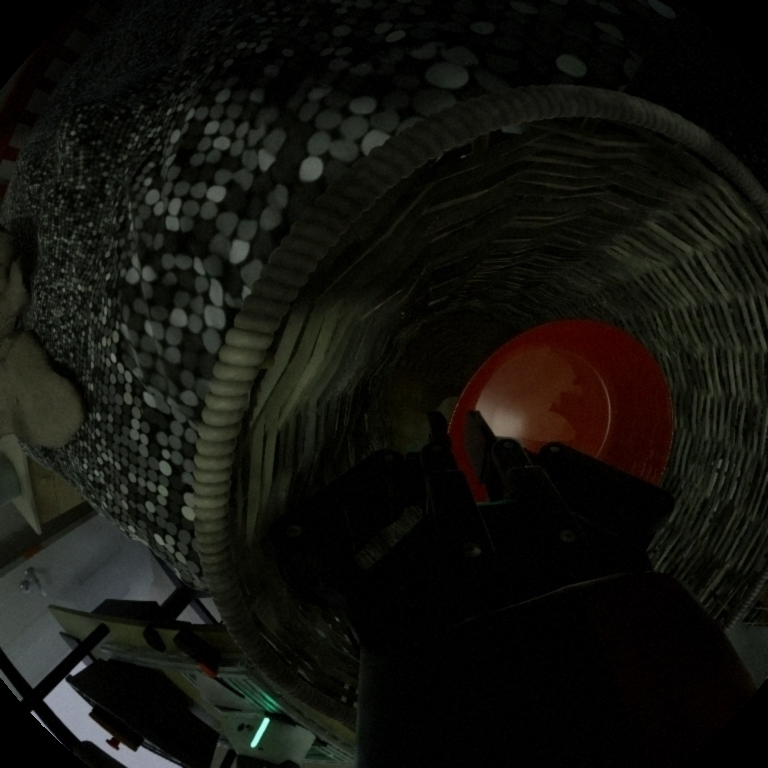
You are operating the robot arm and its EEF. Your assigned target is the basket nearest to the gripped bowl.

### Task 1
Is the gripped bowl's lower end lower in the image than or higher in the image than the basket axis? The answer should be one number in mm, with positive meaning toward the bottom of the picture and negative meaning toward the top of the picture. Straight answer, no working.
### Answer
-22.1
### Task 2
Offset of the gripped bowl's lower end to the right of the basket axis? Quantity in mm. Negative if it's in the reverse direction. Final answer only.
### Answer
+2.6
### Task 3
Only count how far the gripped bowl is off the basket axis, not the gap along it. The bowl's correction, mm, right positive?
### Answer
-2.6 mm
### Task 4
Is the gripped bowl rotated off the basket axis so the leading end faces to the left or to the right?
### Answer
Right
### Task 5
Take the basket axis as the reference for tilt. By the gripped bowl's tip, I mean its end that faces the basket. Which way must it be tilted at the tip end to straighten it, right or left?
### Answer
left
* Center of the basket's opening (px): (520, 440)
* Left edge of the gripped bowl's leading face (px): (466, 422)
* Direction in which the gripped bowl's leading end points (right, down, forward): [0.17, -0.17, 0.97]
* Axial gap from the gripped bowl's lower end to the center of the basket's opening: 35.3 mm
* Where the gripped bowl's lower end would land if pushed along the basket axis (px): (527, 409)
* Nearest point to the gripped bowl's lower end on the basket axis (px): (535, 459)
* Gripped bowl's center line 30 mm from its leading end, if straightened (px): (563, 441)
